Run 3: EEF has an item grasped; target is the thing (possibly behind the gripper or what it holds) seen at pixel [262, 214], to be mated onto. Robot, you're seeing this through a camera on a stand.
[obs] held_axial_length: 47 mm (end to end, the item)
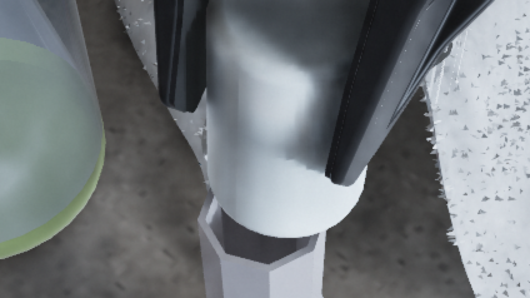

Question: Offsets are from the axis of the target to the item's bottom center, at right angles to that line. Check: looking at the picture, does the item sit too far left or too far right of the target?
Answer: Too far right
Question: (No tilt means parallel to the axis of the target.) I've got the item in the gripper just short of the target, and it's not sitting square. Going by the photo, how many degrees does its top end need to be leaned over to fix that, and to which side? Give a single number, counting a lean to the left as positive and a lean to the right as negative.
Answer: 2°
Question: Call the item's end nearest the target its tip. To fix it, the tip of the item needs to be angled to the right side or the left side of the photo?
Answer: It needs to be angled to the right side.
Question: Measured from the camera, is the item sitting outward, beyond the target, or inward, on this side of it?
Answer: Outward
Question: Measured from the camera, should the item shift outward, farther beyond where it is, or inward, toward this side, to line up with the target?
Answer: Inward
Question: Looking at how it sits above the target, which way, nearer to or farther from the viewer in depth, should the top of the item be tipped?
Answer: Toward the viewer
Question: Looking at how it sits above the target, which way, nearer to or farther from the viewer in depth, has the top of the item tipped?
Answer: Away from the viewer
